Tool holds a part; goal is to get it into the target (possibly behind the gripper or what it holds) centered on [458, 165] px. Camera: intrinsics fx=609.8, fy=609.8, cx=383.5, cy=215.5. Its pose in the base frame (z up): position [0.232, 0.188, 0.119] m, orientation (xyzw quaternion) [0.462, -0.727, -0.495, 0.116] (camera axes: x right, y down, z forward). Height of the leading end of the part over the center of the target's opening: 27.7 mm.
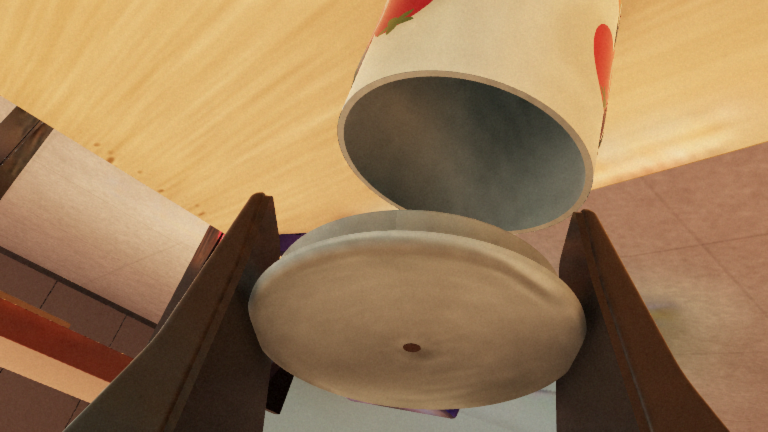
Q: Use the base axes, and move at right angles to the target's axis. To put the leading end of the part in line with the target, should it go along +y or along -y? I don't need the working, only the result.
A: +y

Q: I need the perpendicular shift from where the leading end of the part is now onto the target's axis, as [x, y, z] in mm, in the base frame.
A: [-3.2, 1.8, 0.0]

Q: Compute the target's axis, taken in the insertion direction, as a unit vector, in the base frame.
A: [0.00, 0.00, -1.00]

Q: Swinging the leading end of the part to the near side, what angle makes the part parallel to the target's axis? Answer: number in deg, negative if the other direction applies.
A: 10

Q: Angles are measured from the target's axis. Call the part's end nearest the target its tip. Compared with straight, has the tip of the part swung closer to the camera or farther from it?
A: farther

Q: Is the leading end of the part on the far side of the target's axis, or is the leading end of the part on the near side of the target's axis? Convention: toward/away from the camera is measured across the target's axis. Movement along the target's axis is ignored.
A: Near side

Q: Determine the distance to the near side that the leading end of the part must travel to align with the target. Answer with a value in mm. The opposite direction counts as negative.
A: -3.6

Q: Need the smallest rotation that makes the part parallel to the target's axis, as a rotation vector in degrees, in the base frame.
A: [-15, -1, 0]

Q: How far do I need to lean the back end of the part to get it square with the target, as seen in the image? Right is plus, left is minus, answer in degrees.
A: -11°

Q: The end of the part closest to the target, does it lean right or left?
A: It leans left.

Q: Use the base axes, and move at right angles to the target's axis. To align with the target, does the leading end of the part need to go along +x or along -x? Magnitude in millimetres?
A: -x, 3.2 mm

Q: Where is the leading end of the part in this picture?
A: (415, 300)

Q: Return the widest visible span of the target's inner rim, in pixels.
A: 247 px

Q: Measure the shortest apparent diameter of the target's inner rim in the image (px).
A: 146 px

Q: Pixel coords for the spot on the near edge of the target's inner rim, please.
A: (483, 82)

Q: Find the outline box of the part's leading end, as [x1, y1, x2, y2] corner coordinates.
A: [274, 208, 562, 364]

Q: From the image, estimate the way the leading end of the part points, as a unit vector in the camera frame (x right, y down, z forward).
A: [0.09, -0.77, 0.63]

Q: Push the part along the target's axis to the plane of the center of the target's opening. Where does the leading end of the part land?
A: (459, 152)

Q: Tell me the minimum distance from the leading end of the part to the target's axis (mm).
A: 3.7 mm

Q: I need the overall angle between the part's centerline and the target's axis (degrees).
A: 15°
